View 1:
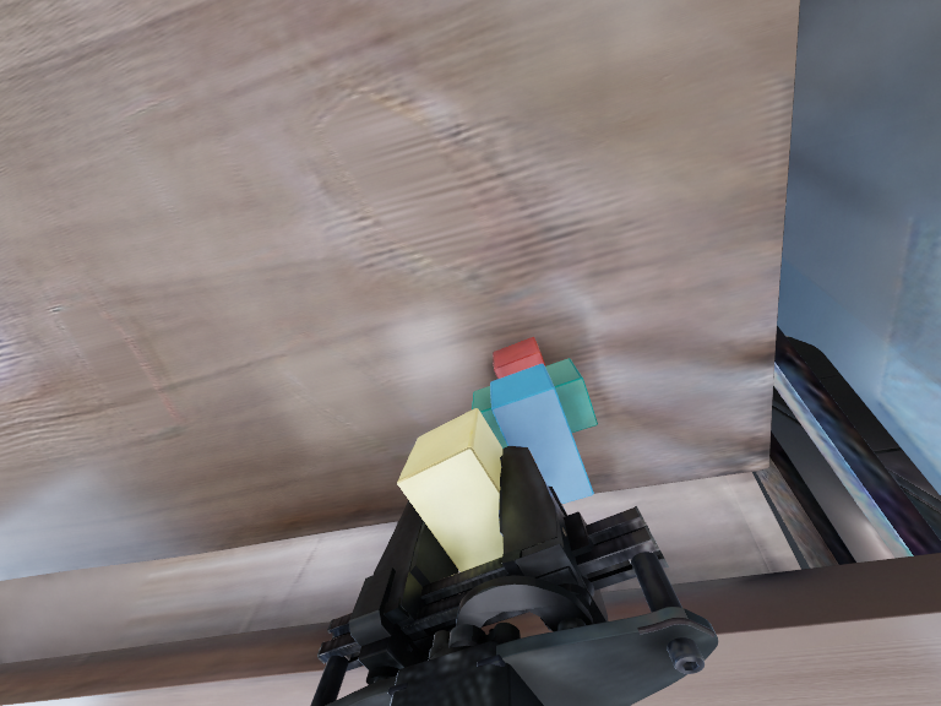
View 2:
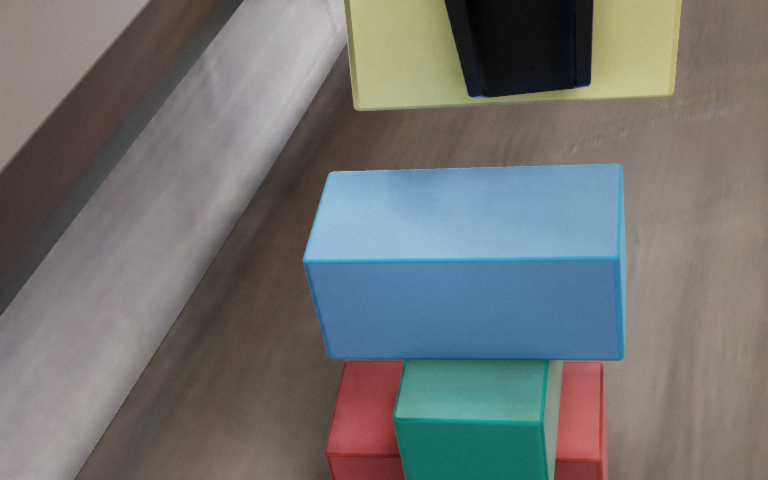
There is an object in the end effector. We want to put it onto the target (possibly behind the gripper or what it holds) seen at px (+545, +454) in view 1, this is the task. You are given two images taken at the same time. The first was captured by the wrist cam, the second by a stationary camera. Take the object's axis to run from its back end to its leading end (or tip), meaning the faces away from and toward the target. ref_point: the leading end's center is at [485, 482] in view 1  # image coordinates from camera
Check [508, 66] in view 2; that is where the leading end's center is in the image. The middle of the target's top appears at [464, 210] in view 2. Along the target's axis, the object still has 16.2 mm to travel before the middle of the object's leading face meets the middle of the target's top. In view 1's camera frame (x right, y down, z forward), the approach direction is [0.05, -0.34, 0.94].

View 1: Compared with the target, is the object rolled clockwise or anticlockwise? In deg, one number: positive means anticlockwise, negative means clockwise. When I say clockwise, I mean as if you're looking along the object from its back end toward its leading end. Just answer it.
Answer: 8
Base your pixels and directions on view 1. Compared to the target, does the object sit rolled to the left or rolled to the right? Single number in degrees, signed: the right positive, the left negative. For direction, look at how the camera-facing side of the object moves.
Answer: -8
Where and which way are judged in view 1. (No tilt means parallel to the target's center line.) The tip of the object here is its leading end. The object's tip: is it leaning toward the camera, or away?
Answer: away
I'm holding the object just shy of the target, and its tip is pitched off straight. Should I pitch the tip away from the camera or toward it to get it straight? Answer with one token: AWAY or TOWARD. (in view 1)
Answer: TOWARD
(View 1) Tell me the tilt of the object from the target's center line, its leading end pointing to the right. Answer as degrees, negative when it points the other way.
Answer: 2
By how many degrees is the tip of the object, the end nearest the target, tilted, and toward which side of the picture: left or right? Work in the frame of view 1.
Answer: 2° to the right
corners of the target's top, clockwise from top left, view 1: [489, 408], [555, 385], [595, 496], [536, 512]
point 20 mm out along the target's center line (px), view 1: [553, 485]
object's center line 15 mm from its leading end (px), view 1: [483, 508]
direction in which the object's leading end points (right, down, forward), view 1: [0.08, -0.27, 0.96]
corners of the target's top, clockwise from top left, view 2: [327, 169], [624, 161], [622, 259], [298, 262]
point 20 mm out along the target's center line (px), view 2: [452, 127]
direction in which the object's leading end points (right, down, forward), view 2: [0.07, 0.76, 0.65]
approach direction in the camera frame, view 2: [0.15, 0.75, 0.64]
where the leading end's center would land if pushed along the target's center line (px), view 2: [515, 131]
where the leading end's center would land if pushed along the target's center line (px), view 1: [485, 457]
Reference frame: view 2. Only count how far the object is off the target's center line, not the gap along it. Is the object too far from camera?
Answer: Yes
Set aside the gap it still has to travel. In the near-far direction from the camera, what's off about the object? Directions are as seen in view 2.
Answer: It's too far from the camera.
